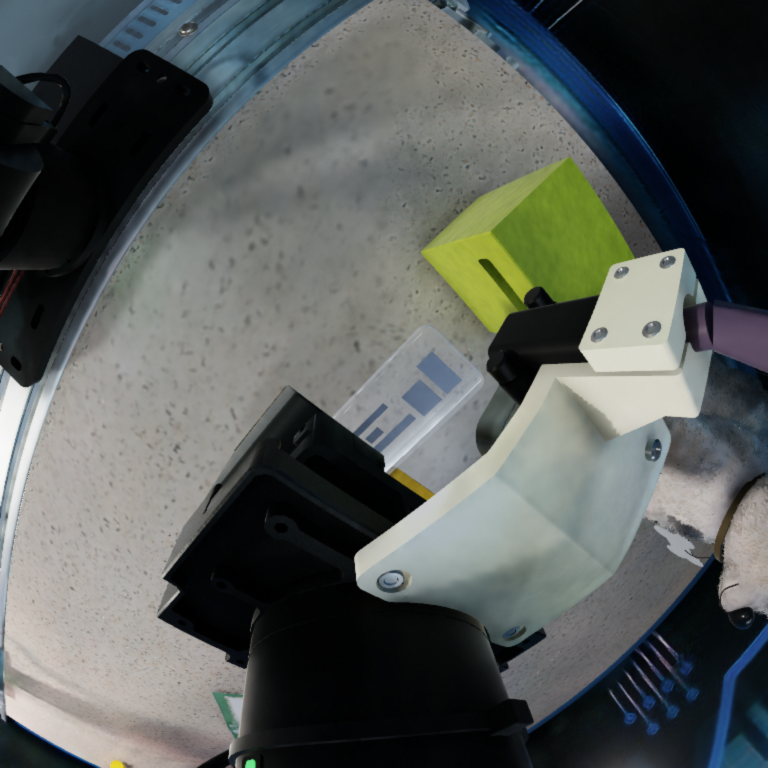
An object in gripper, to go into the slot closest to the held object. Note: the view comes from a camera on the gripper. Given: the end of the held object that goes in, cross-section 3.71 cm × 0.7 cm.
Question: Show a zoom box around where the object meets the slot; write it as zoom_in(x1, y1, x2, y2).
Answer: zoom_in(290, 190, 610, 510)
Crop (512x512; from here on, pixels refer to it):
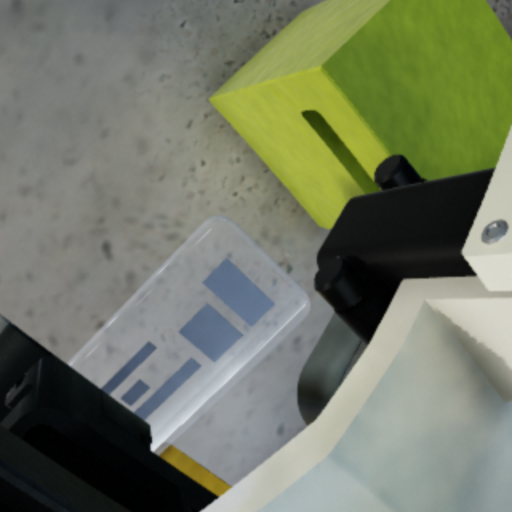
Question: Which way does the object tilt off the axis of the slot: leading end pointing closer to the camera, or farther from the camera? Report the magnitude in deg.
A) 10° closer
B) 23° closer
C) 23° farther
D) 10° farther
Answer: A
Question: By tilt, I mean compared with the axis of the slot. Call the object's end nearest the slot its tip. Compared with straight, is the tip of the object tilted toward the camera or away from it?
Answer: The tip is tilted 10° toward the camera.
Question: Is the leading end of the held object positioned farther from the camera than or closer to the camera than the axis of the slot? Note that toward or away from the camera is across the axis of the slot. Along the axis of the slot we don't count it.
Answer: farther
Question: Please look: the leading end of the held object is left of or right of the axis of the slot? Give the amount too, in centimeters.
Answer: left, 0.06 cm
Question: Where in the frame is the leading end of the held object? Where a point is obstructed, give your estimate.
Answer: (270, 256)
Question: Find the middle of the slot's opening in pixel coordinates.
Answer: (356, 171)
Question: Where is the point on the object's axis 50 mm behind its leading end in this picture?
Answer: (137, 389)
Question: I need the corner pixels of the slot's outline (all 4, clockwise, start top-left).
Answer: (298, 111), (316, 109), (410, 230), (389, 225)
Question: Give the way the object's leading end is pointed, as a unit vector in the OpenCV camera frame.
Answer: [0.68, -0.70, -0.23]
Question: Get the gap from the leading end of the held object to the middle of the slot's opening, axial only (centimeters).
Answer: 3.06 cm
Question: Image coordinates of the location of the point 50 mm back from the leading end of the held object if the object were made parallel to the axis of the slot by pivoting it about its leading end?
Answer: (132, 396)
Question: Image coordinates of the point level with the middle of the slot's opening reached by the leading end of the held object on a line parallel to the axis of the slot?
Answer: (349, 175)
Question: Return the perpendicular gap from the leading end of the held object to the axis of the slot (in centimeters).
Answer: 0.59 cm
